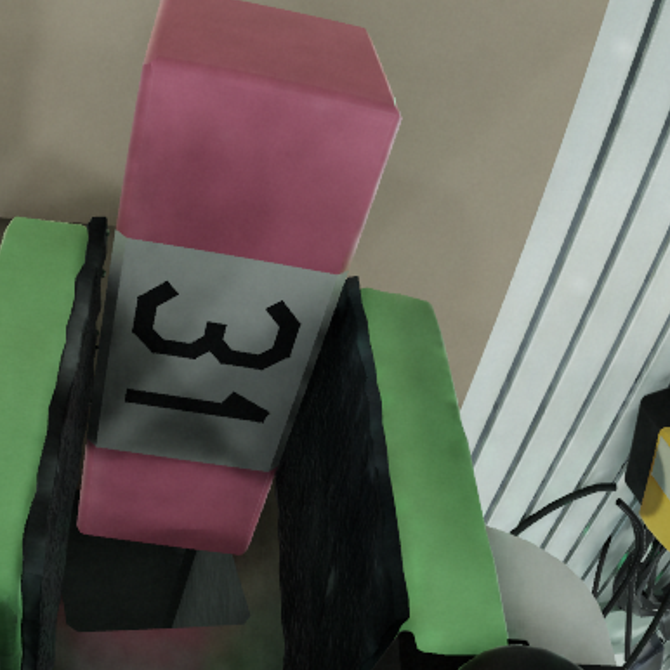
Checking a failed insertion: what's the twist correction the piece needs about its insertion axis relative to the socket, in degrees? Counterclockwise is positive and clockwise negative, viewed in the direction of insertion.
13°
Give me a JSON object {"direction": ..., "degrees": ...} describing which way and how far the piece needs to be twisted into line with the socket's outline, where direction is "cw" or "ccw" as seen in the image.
{"direction": "ccw", "degrees": 13}
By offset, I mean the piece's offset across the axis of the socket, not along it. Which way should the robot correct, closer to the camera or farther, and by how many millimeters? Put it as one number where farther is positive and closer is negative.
-9 mm
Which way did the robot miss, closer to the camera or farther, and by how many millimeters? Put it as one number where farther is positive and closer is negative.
+9 mm
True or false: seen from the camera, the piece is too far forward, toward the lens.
False
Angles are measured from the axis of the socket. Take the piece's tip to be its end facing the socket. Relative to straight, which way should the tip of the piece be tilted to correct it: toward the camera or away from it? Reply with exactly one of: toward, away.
toward
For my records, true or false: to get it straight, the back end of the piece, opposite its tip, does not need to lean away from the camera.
False
